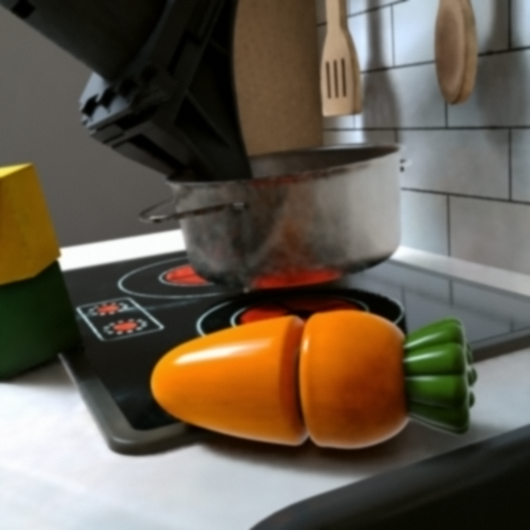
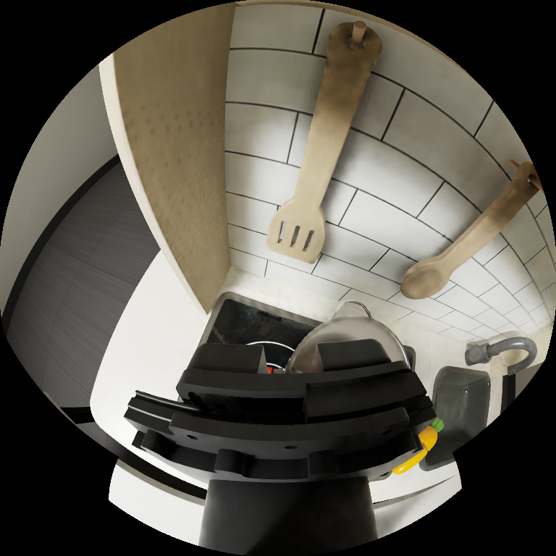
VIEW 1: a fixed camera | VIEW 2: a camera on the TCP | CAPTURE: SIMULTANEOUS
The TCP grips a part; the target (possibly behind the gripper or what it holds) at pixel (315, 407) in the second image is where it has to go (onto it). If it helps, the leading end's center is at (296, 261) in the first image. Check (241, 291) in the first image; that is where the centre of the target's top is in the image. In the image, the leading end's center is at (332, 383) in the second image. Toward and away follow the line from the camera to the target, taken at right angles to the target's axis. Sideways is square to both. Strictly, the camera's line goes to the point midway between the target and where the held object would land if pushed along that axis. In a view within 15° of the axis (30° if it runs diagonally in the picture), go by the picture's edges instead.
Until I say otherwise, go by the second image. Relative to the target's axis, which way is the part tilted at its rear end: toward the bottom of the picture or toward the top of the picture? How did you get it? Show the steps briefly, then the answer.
Leading end at (332, 383)
10 mm back along its center line: (336, 384)
If it were straight, that would be at (336, 383)
The difference has a component of 0.5 px toward the bottom of the picture
At about 0.98 px/mm, that's 0.5 / 0.98 = 0.5 mm
Its rear end leans asin(0.5 / 10) = 3° that way, so its leading end points toward the top of the picture
Answer: down
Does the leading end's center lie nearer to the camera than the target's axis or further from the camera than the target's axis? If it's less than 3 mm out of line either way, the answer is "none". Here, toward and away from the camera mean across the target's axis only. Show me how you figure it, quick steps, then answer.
The second image: leading end at (332, 383), target at (315, 407)
The first image: leading end at (296, 261), target at (241, 291)
Let g be the gap along the axis, d the offset away from the second image's camera, and s the offset downward in the second image
s ≈ -29.8 mm
In the second image it looks 4.6 mm out along the axis: 0.36 g + 0.92 d + 0.18 s = 4.6
In the first image it looks 13.0 mm out along the axis: 0.97 g - 0.24 d - 0.09 s = 13.0
Solving: g = 12.1 mm, d = 6.1 mm
Answer: further
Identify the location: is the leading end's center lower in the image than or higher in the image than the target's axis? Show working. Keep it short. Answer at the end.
Leading end at (332, 383), target at (315, 407)
Gap along the axis ≈ 12.2 mm
Pushed straight on, it lands at (328, 383)
Its miss has a component of 26.7 px toward the top of the picture
Scale that way ≈ 0.89 px/mm
Offset = 26.7 / 0.89 = 30.0 mm
Answer: higher
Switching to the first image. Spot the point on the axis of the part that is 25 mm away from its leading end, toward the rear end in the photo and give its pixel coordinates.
(290, 214)
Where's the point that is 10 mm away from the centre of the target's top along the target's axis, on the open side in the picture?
(239, 273)
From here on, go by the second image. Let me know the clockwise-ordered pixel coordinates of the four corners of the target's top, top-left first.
(225, 297), (413, 352), (387, 475), (170, 440)
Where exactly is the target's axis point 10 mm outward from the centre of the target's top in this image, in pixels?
(319, 409)
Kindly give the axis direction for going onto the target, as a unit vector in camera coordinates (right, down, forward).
[-0.14, 0.48, 0.87]
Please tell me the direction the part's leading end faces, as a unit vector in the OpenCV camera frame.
[-0.13, 0.44, 0.89]
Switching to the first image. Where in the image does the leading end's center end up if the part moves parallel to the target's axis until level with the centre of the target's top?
(298, 283)
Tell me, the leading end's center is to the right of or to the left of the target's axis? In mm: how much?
right, 29.9 mm
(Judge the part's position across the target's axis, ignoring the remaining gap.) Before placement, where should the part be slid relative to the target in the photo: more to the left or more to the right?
It should be slid more to the left.
